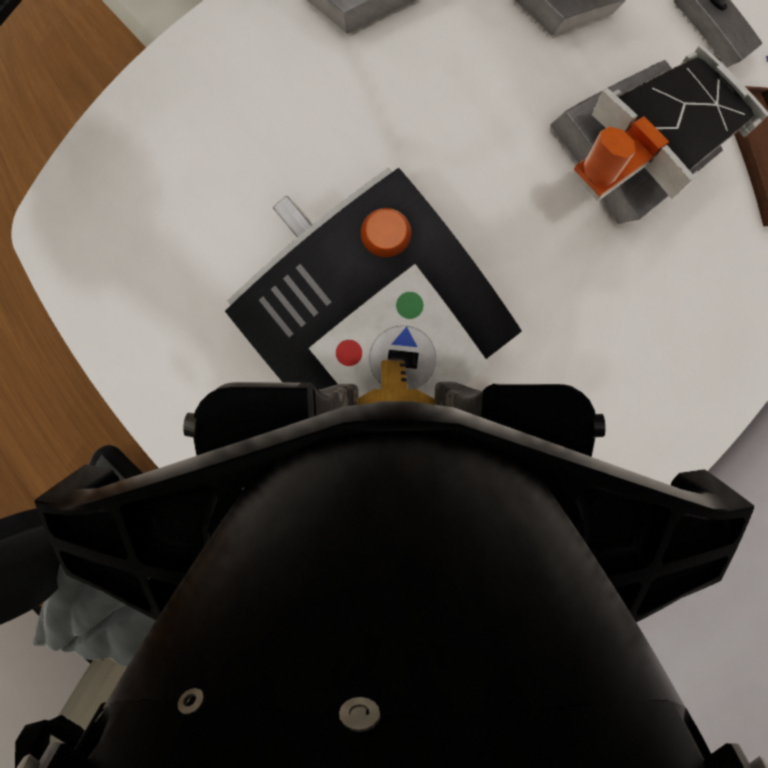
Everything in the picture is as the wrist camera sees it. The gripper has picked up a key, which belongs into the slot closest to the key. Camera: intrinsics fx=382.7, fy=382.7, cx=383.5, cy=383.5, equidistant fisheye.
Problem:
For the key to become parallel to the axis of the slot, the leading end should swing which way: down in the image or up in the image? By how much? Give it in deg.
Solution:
down, 20°
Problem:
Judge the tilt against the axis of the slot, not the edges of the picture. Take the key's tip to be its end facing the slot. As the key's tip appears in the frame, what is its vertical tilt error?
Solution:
Tip tilted up
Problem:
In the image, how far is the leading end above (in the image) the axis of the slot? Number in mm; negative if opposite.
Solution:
0
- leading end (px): [392, 361]
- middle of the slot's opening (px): [402, 359]
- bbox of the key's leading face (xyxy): [381, 358, 403, 364]
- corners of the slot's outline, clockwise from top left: [390, 351], [417, 354], [415, 367], [388, 364]
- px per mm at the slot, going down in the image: 2.2
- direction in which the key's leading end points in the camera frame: [-0.02, -0.56, 0.83]
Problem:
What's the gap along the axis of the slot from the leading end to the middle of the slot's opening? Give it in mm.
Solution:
Hard to tell from nearly end-on: roughly 0 to 9 mm. A look from the side would help.
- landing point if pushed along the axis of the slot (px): [392, 359]
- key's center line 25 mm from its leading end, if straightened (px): [394, 374]
